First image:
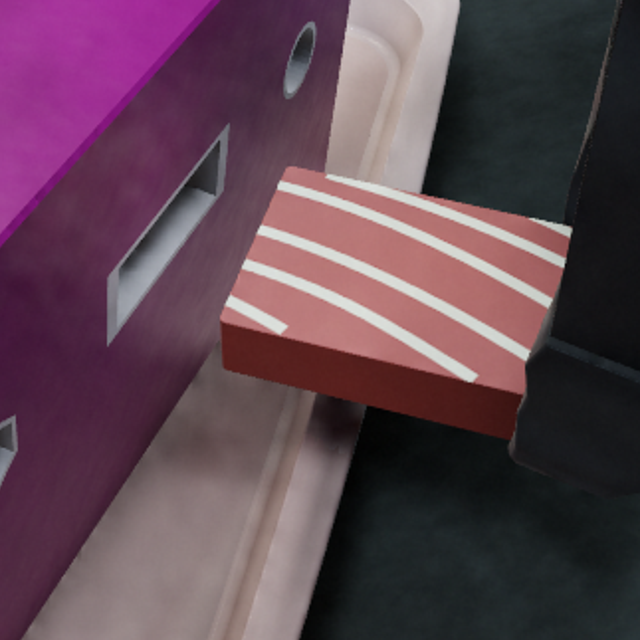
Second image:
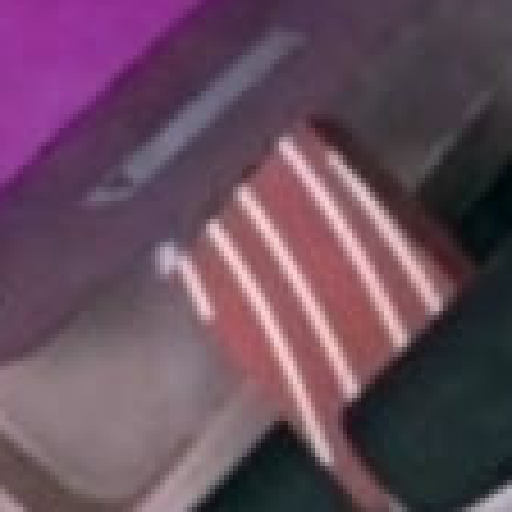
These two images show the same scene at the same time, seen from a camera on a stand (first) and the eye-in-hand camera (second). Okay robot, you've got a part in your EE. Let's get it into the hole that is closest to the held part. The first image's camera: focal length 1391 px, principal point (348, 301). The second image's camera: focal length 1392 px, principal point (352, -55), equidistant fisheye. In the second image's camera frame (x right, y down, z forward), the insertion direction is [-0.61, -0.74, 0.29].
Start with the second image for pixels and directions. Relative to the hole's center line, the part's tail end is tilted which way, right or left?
Right
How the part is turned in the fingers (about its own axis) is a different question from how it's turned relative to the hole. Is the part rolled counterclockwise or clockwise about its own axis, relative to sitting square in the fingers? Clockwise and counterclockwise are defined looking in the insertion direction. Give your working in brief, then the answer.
Across its leading end, its midline runs from (184, 268) to (319, 114)
Square in the fingers, that would run from (178, 269) to (324, 115)
So it's rolled about 6° counterclockwise
Answer: Counterclockwise
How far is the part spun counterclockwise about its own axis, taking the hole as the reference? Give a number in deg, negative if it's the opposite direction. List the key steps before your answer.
Across its leading end, its midline runs from (184, 268) to (319, 114)
Matched to the hole, that would run from (178, 269) to (324, 115)
So it's rolled about 6° counterclockwise
Answer: 6
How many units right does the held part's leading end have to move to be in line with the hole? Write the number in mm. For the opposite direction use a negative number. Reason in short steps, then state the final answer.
Leading end at (249, 194), hole at (193, 119)
Gap along the axis ≈ 11.4 mm
Pushed straight in, it lands at (194, 120)
Its miss has a component of 0.1 px right
Scale that way ≈ 8.18 px/mm
Offset = 0.1 / 8.18 = 0.0 mm
Answer: 0.0
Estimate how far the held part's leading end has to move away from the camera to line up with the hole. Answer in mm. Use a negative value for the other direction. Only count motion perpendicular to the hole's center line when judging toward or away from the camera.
-0.4
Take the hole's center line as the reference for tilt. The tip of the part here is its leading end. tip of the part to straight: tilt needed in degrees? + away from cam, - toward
-6°
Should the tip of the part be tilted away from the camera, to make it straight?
No
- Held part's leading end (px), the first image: (253, 263)
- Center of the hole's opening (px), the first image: (170, 229)
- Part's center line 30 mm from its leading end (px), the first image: (490, 318)
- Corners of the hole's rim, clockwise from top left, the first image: (220, 137), (216, 195), (117, 328), (118, 269)
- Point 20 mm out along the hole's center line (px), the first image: (317, 284)
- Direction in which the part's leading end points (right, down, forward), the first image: [-0.96, -0.23, 0.16]
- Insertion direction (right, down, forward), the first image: [-0.92, -0.34, 0.17]
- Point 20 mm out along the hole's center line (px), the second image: (292, 250)
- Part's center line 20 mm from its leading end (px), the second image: (357, 318)
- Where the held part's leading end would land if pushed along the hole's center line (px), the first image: (170, 232)
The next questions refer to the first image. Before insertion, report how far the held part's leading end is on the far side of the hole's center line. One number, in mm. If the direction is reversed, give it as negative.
0.2
